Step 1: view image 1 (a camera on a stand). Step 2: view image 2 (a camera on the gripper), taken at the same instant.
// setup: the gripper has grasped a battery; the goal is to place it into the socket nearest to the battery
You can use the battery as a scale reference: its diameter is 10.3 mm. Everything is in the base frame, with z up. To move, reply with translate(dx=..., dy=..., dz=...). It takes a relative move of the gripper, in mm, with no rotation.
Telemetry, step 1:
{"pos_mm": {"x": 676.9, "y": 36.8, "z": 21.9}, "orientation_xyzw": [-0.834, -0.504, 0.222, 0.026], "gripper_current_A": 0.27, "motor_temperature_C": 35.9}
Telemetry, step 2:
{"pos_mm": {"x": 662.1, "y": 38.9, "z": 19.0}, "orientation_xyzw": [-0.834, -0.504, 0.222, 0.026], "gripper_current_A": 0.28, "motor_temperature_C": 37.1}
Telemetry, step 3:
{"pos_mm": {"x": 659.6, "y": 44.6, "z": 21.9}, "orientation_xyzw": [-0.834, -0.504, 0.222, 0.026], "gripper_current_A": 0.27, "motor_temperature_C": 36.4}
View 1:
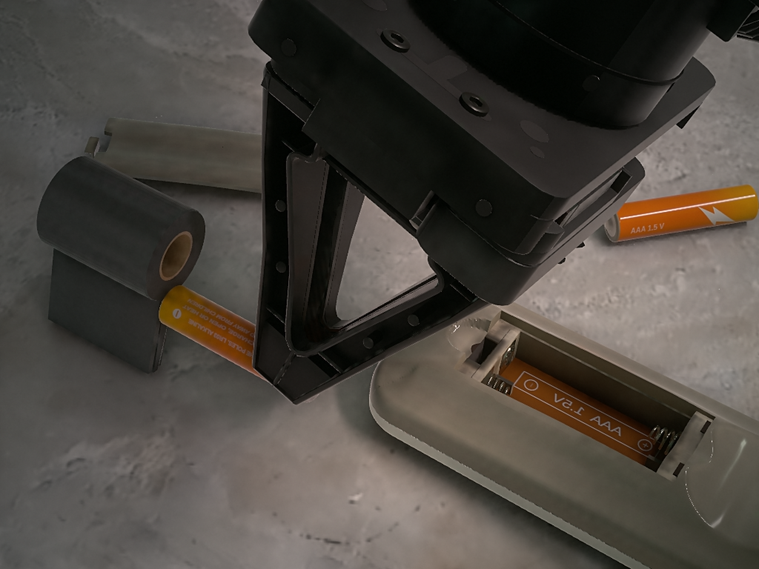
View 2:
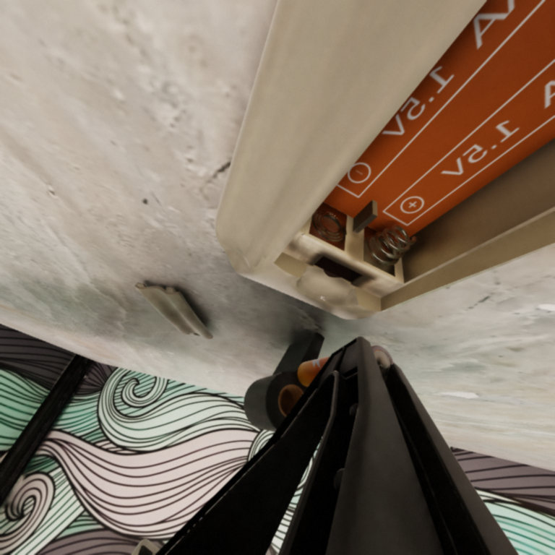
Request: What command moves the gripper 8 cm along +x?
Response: translate(dx=80.0, dy=0.0, dz=0.0)
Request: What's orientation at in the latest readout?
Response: [-0.834, -0.504, 0.222, 0.026]
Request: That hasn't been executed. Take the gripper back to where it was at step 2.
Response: translate(dx=2.5, dy=-5.7, dz=-2.9)
